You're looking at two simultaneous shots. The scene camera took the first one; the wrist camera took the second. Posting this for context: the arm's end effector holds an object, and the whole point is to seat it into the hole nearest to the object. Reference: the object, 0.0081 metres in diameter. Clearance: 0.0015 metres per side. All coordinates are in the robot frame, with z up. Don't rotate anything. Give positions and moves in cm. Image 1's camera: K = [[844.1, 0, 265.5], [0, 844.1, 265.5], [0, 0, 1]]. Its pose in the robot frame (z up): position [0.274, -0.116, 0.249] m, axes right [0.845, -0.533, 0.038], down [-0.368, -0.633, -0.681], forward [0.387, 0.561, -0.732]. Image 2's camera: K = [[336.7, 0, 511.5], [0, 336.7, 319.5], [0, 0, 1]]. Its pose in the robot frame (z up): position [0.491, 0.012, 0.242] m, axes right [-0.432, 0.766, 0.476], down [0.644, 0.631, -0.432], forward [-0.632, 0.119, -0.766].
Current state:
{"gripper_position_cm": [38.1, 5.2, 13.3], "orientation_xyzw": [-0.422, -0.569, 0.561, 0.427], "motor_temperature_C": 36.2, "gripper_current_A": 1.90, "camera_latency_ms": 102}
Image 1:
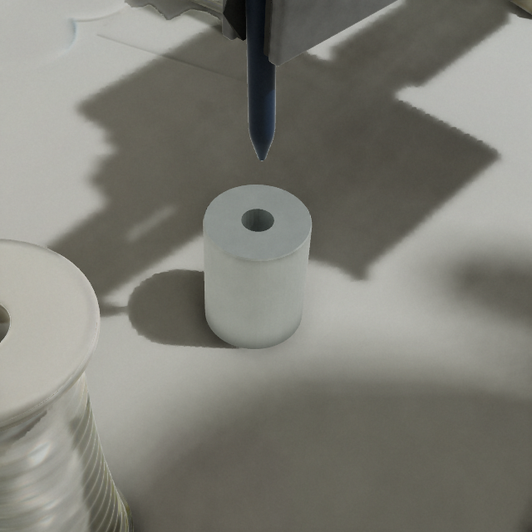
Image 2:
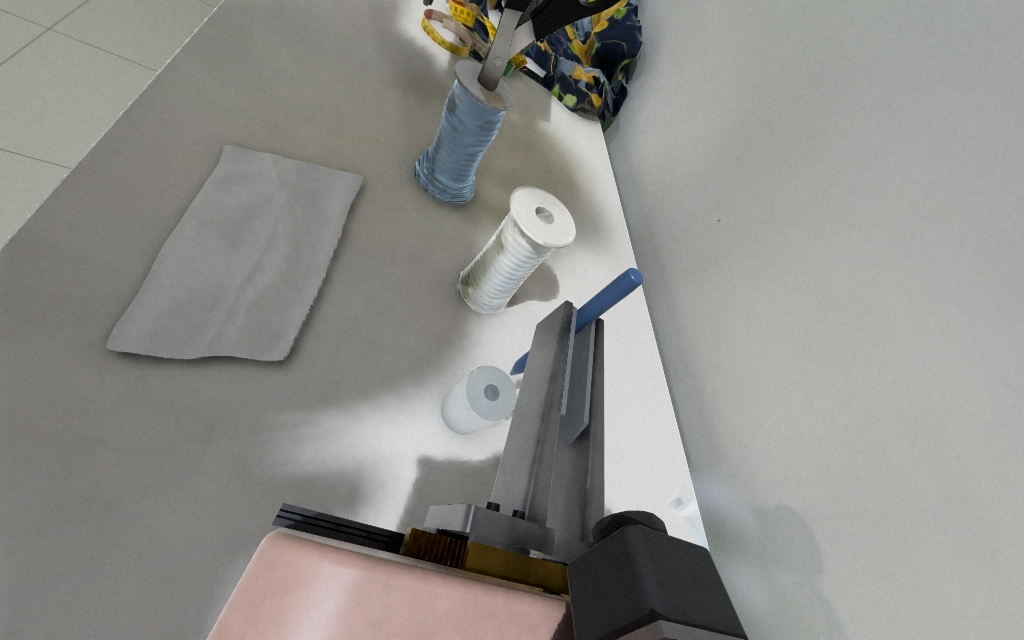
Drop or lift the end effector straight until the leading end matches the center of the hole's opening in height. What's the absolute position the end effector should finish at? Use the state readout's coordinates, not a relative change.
[38.1, 5.2, 10.4]
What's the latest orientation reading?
[-0.422, -0.569, 0.561, 0.427]
